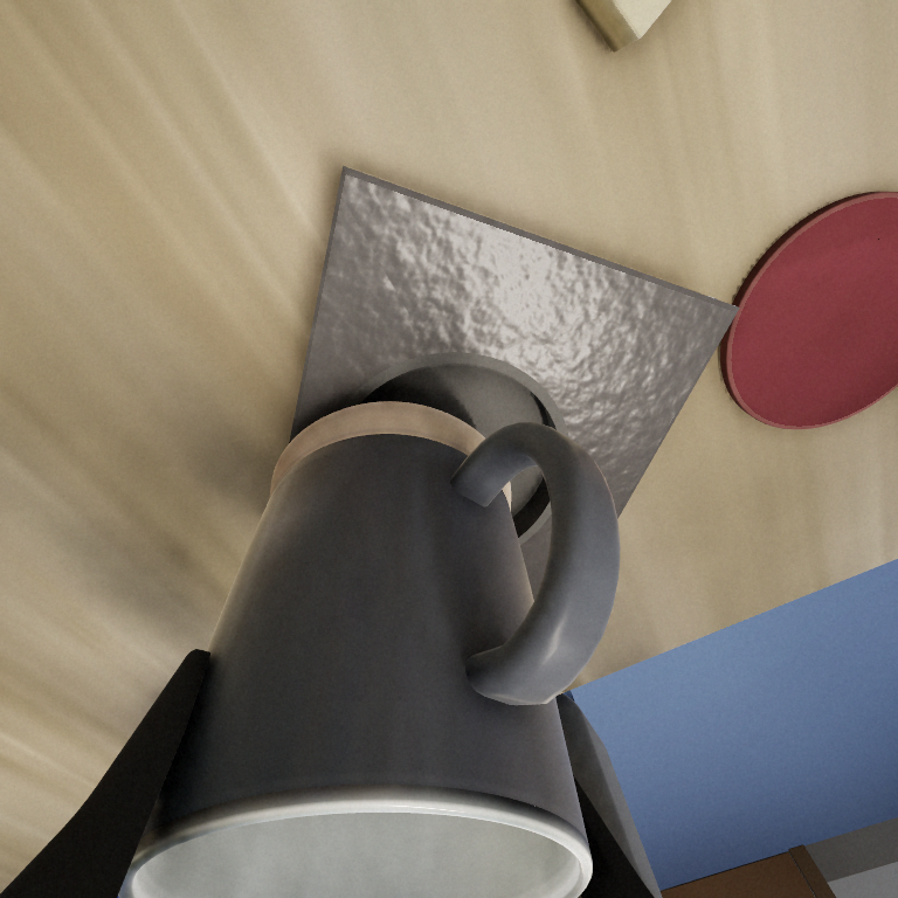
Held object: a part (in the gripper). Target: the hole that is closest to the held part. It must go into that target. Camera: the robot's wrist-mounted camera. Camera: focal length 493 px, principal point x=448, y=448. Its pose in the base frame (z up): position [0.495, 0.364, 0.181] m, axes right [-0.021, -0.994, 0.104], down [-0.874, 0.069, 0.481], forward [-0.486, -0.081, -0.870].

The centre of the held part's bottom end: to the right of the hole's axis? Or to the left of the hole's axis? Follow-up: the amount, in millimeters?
left, 20 mm

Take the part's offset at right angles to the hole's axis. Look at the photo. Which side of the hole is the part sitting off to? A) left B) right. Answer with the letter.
A

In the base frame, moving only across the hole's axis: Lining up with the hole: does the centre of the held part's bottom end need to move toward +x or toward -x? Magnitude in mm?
+x, 4 mm

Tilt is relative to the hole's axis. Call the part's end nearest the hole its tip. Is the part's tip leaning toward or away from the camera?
It's leaning toward the camera.

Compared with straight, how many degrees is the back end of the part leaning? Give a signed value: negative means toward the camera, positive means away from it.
+7°

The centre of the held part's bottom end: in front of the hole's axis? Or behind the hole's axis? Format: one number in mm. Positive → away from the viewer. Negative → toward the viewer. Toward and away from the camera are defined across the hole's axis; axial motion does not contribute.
3

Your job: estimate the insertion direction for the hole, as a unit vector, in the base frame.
[0.00, 0.00, -1.00]

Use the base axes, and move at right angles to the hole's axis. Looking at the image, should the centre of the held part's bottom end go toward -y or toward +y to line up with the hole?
-y

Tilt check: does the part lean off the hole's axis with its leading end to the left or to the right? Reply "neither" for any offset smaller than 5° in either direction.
neither

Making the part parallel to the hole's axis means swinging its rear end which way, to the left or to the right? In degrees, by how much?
right, 4°

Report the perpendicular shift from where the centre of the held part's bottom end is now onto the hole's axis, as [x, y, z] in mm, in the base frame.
[4.1, -20.0, 0.0]
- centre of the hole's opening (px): x=448, y=475
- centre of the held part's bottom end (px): x=393, y=500
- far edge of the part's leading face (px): x=405, y=576
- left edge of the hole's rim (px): x=329, y=488
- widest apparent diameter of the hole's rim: 231 px
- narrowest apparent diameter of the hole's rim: 199 px
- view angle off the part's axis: 42°
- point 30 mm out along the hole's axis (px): x=458, y=527
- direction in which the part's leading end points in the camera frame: [-0.04, -0.59, 0.81]
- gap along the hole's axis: 7 mm
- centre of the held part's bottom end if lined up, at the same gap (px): x=450, y=485
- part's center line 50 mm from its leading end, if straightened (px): x=394, y=609
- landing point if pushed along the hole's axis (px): x=393, y=489
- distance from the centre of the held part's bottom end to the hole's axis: 20 mm
